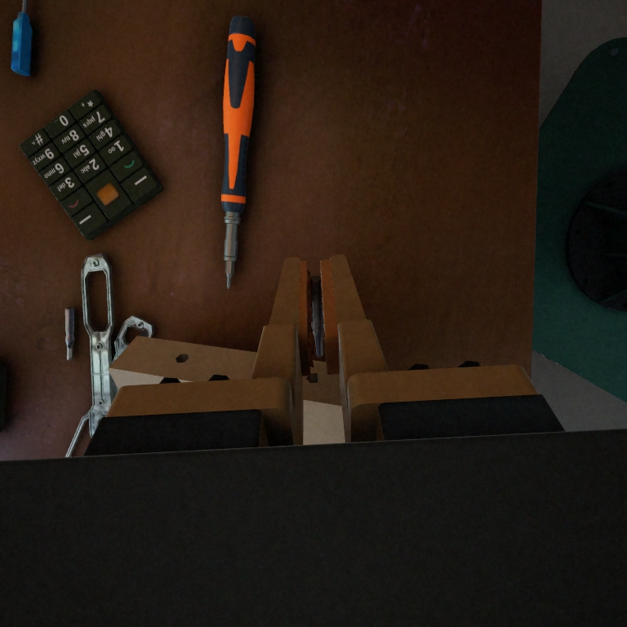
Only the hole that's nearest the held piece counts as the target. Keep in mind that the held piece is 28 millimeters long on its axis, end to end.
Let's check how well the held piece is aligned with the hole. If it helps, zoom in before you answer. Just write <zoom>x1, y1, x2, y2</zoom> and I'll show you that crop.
<zoom>180, 210, 420, 450</zoom>
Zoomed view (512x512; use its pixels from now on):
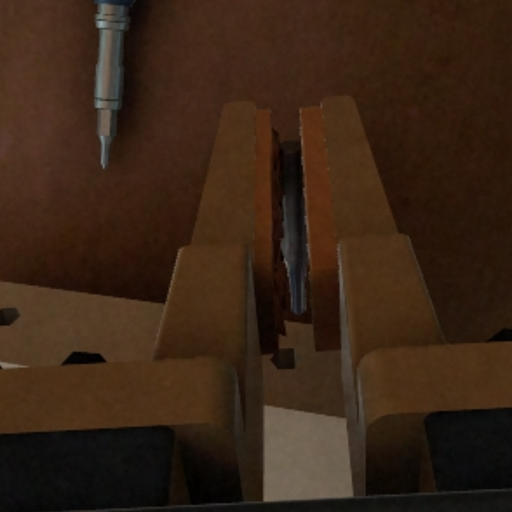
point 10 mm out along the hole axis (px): (282, 318)
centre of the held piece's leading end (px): (298, 311)
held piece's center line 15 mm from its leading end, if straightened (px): (293, 235)
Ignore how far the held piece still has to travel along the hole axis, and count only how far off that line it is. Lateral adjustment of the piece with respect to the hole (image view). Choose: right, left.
Left
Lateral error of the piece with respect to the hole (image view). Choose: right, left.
Right
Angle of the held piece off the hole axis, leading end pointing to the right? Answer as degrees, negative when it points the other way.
-1
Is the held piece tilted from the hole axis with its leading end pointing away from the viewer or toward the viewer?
toward
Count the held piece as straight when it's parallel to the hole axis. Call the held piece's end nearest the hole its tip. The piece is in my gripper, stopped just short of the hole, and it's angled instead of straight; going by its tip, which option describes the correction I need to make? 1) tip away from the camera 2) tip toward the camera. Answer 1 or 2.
1
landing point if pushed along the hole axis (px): (305, 401)
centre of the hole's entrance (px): (286, 358)
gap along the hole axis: 21 mm
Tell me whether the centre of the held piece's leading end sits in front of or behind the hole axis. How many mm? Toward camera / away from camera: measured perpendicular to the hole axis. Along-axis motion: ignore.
in front, 10 mm
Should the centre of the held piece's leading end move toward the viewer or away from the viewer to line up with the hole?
away
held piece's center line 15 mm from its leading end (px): (294, 227)
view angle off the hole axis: 43 degrees
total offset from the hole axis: 10 mm
